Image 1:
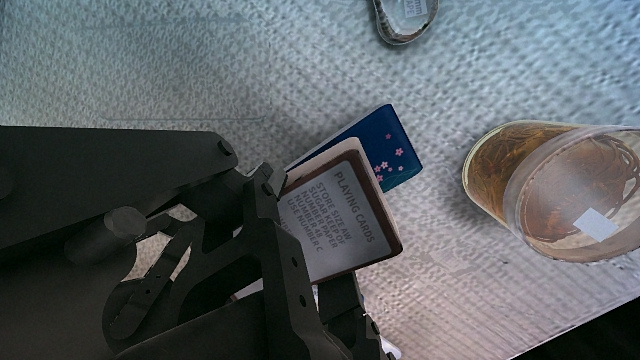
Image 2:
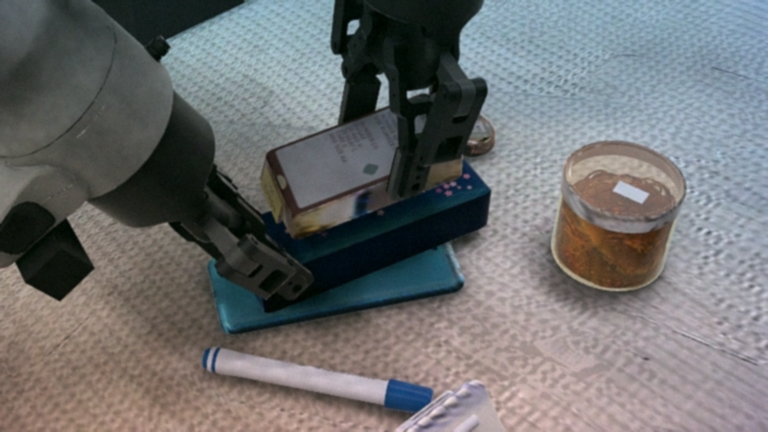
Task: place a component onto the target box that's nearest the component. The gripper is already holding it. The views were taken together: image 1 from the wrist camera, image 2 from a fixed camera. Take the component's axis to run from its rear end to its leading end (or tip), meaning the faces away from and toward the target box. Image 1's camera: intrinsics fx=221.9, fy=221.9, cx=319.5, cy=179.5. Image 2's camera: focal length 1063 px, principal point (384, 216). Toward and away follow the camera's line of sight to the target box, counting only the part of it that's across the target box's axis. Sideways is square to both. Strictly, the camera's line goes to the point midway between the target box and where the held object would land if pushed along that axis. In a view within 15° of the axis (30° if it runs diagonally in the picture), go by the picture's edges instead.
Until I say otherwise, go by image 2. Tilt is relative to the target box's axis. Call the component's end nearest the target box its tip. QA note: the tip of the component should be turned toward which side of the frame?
Left
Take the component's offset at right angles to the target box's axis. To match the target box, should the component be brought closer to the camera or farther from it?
Farther
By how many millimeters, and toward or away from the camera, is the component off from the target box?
2.1 mm toward the camera.
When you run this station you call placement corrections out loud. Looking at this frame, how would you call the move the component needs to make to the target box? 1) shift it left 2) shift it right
2
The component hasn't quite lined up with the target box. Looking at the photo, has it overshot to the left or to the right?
It has overshot to the left.
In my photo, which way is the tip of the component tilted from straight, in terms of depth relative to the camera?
Away from the camera
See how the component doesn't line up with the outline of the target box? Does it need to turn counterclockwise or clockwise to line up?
counterclockwise
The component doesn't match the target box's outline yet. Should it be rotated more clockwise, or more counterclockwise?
It should be rotated more counterclockwise.
